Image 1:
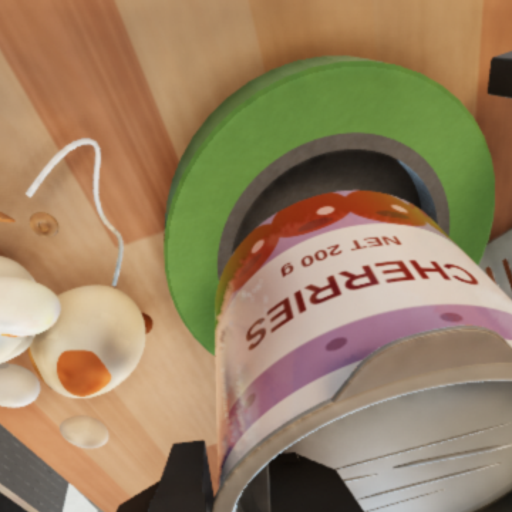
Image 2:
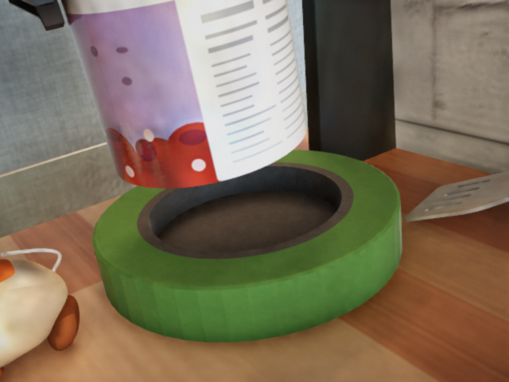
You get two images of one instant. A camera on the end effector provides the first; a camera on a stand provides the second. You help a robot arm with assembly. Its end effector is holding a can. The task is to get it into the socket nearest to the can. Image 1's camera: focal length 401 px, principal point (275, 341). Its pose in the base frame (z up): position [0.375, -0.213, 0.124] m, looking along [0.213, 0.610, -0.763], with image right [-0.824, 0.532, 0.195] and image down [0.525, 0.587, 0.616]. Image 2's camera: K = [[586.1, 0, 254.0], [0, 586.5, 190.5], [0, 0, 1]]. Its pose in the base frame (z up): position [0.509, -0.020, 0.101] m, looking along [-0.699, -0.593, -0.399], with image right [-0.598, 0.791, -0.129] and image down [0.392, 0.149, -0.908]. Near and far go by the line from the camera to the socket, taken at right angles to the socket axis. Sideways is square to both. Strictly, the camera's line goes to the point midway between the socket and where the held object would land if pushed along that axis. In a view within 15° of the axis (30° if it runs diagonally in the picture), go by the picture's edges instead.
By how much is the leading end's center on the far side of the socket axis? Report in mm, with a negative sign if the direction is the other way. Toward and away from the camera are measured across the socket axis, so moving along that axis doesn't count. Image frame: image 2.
-2.2
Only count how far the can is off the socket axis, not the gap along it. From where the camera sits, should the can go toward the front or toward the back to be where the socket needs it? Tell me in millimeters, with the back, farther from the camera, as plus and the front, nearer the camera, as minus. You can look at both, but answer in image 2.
+2.2 mm
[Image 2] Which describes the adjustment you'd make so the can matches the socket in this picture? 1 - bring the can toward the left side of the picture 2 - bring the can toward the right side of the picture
2
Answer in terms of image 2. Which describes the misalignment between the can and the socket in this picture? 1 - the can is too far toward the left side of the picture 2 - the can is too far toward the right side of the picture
1
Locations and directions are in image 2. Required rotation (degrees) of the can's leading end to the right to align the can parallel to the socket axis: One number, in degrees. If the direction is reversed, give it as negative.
-4
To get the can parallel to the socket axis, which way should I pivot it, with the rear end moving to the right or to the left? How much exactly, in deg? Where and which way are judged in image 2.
Right, 4°
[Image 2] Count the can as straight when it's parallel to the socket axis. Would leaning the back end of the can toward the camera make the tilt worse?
Yes
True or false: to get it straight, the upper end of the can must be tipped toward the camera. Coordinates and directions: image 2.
False
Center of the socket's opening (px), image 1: (336, 263)
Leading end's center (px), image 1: (334, 309)
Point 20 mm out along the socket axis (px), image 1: (359, 298)
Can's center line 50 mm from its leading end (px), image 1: (404, 484)
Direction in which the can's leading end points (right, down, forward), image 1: [-0.12, -0.65, 0.75]
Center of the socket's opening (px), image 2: (244, 202)
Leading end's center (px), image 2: (210, 142)
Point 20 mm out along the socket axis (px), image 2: (236, 147)
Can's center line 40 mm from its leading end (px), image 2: (180, 16)
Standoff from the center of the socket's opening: 23.9 mm
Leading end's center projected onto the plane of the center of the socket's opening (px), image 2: (221, 209)
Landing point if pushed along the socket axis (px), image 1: (311, 266)
